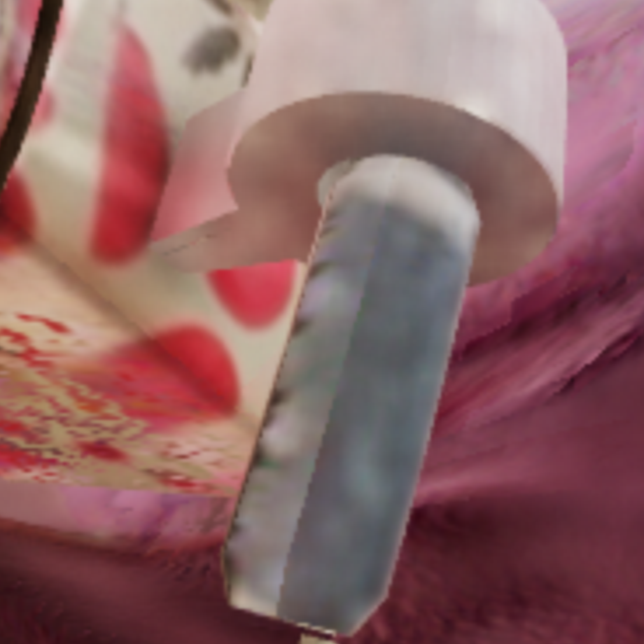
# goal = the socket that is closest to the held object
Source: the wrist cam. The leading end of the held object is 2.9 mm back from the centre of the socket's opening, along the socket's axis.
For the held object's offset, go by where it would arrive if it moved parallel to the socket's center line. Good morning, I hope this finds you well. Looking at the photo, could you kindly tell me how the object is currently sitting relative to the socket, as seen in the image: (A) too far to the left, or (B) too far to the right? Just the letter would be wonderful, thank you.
B
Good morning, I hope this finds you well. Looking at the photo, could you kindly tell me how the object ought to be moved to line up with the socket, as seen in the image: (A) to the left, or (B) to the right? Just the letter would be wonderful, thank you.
A
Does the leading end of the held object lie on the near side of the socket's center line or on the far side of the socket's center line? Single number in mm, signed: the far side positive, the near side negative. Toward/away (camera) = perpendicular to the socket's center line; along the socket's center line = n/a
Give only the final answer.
-10.5
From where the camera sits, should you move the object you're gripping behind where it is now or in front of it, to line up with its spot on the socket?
Behind
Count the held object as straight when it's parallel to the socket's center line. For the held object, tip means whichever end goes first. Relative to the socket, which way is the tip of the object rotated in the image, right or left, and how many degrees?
Right, 4 degrees
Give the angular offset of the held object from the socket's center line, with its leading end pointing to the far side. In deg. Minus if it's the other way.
-11
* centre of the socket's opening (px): [391, 203]
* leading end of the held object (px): [411, 180]
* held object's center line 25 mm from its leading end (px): [372, 344]
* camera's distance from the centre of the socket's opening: 16.6 cm
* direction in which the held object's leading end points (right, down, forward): [0.28, -0.89, 0.36]
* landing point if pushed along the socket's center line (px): [414, 164]
